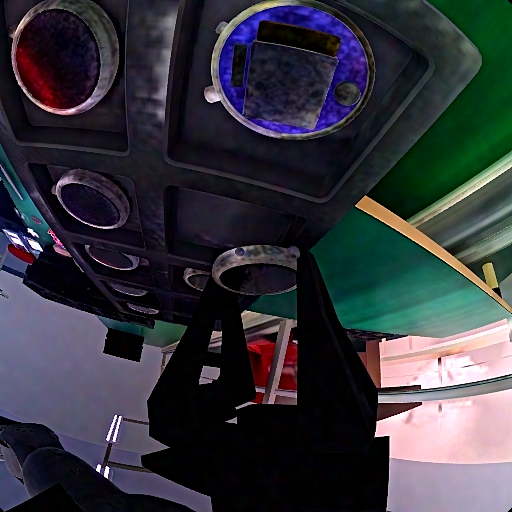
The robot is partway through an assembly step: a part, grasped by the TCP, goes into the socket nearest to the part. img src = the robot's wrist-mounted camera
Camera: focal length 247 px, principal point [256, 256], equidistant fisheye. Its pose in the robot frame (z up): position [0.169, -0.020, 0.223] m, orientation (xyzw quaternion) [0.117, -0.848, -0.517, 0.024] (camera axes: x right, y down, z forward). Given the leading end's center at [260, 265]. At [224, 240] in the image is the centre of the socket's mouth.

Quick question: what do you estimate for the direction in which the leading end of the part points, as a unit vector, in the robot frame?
[0.08, 0.01, -1.00]
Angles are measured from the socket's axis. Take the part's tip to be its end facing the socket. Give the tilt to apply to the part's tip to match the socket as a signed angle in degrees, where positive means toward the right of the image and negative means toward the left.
+4.6°
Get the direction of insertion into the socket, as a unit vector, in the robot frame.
[0.00, 0.00, -1.00]
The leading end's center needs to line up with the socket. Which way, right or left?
left
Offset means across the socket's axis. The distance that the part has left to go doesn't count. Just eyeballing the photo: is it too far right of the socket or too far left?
It's too far right.
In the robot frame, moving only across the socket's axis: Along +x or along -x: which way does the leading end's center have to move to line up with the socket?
+x
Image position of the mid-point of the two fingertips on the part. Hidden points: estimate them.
[260, 262]
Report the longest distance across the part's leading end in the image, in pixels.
92 px
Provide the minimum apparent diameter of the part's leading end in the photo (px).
40 px
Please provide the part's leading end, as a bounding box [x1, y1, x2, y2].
[214, 242, 306, 282]
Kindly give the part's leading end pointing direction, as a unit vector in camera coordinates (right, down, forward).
[0.00, -0.89, 0.46]
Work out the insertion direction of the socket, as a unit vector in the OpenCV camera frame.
[0.08, -0.88, 0.46]
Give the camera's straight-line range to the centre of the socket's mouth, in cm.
12.4 cm
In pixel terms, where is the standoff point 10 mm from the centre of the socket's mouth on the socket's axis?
[221, 258]
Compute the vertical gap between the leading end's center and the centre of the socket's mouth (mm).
11.0 mm
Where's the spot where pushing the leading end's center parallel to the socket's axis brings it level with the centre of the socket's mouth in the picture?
[261, 245]
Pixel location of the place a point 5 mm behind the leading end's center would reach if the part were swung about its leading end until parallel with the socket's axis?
[259, 274]
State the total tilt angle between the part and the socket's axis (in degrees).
4.6°
